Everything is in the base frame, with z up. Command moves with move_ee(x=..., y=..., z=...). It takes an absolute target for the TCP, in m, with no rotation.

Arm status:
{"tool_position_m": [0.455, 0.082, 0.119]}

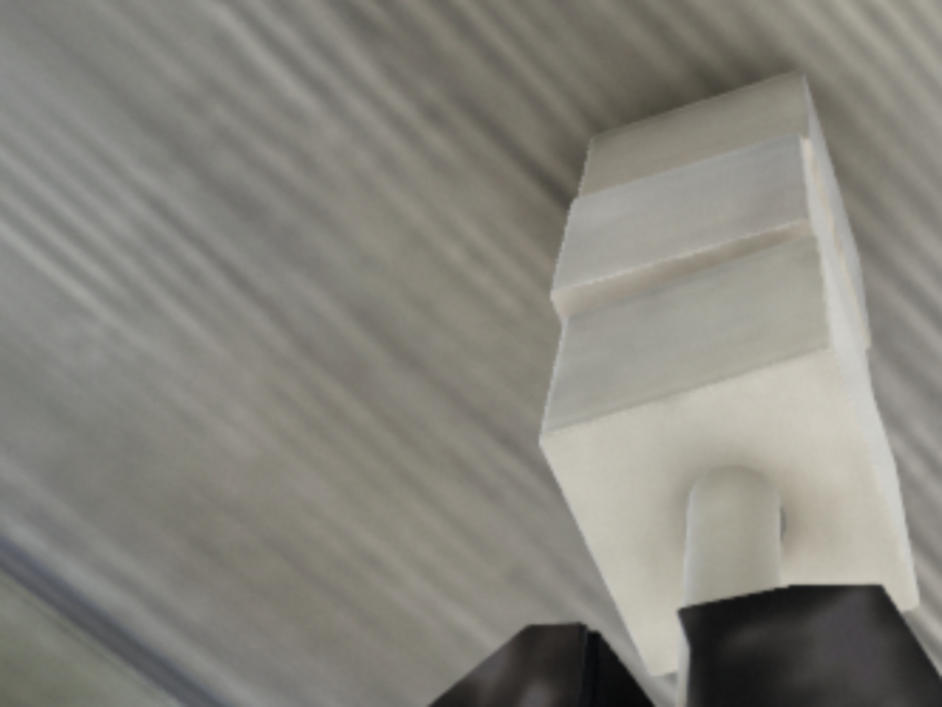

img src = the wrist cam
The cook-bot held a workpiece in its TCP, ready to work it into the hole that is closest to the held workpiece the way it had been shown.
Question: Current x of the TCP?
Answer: 0.455 m

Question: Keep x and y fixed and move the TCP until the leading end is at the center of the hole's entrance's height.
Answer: move_ee(x=0.455, y=0.082, z=0.118)
